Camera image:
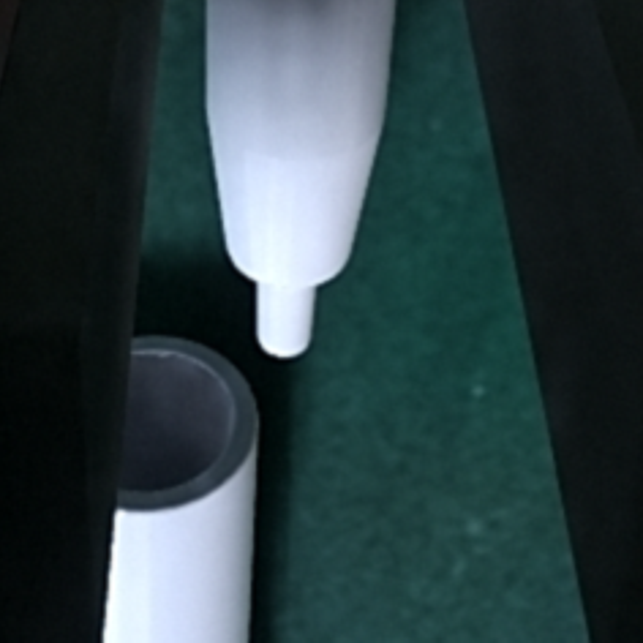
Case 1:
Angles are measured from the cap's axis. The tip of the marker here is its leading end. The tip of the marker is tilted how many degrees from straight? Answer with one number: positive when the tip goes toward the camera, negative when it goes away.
+2°
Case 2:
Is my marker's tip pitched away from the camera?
No.
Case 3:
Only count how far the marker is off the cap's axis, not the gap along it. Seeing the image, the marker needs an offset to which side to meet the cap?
The left
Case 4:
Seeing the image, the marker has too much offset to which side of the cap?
The right
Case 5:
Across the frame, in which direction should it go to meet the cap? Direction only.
left
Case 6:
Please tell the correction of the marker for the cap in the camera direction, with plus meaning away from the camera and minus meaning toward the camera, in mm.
+6.1 mm
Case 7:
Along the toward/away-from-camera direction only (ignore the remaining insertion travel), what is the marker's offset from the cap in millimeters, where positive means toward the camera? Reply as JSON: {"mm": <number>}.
{"mm": 6.1}
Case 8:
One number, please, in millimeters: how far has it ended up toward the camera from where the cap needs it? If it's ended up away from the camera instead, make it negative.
+6.1 mm
